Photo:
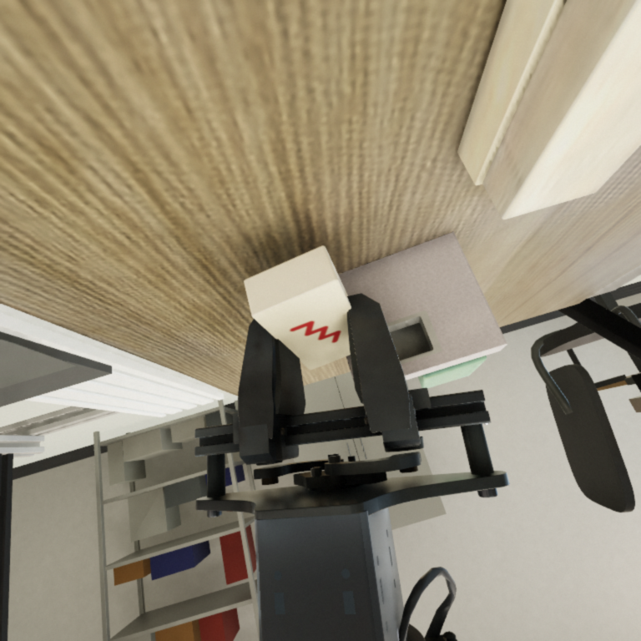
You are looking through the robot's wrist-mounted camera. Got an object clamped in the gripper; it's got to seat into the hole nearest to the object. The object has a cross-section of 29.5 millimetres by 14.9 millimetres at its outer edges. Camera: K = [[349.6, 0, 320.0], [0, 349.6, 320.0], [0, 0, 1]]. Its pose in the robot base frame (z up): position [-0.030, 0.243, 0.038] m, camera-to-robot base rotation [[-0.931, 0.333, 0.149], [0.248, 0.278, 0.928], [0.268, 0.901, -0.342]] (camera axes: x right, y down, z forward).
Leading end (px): [334, 345]
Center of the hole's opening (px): [393, 343]
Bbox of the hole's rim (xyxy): [355, 315, 434, 371]
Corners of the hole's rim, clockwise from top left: [355, 337], [420, 315], [434, 349], [366, 371]
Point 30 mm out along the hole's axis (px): [389, 326]
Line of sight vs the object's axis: 25°
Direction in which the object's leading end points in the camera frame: [0.27, 0.40, 0.87]
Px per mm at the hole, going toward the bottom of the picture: 2.2

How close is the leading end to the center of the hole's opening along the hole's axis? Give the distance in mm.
Unclear from nearly end-on: about 0 to 12 mm. A look from the side would help.
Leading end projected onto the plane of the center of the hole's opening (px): [336, 346]

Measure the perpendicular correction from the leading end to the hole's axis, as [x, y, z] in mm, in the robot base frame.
[-25.3, 0.0, 7.5]

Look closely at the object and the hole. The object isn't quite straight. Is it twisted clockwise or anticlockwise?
anticlockwise

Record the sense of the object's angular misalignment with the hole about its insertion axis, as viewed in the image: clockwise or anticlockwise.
anticlockwise

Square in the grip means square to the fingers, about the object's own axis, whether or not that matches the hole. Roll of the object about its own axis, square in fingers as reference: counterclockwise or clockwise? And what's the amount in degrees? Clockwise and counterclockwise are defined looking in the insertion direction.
Counterclockwise, 13°

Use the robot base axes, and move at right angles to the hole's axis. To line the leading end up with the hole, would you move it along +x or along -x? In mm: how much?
-x, 25.3 mm

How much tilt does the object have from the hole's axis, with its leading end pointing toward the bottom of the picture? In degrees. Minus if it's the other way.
8

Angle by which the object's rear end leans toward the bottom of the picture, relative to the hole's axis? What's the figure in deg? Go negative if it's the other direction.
-8

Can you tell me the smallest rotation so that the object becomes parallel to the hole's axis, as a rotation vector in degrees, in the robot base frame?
[-8, 0, 0]

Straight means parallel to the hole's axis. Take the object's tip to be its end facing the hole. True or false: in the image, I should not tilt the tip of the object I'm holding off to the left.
False
